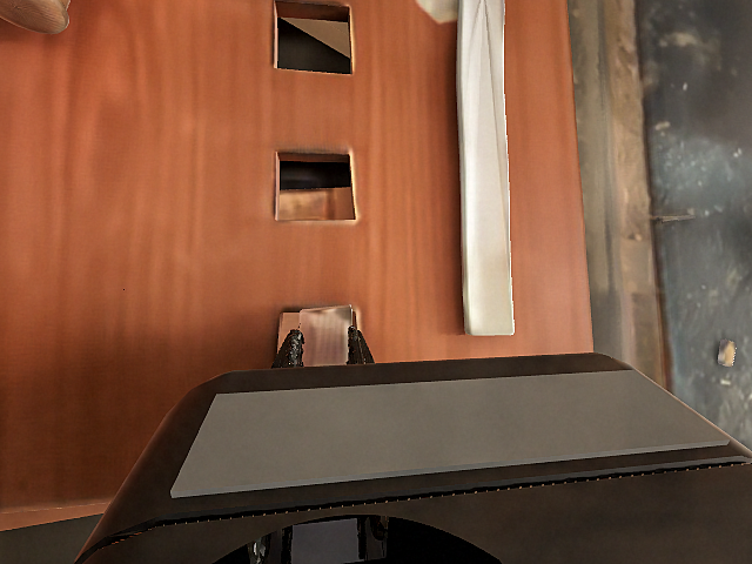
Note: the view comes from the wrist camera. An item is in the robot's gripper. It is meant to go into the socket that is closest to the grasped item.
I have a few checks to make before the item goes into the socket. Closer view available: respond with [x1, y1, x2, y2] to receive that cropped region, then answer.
[280, 280, 440, 440]
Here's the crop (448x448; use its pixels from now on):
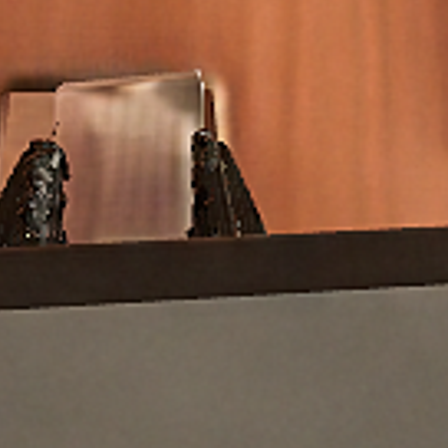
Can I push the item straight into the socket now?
No. Swing the item's rear end 10° up in the image, pivoting on its leading end. Shift the item 3.3 mm left and 1.5 mm down in the image. Then push it straight in.
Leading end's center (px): x=128, y=181
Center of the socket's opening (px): x=106, y=188
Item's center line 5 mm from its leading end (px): x=127, y=191
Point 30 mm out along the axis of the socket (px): x=99, y=218
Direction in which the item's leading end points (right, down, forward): [-0.13, -0.11, 0.99]
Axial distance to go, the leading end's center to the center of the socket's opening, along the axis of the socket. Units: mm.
Can't tell exactly when looking along the axis: about 2 to 18 mm. A look from the side would help.
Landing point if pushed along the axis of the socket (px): x=128, y=178
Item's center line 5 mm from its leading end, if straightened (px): x=128, y=185
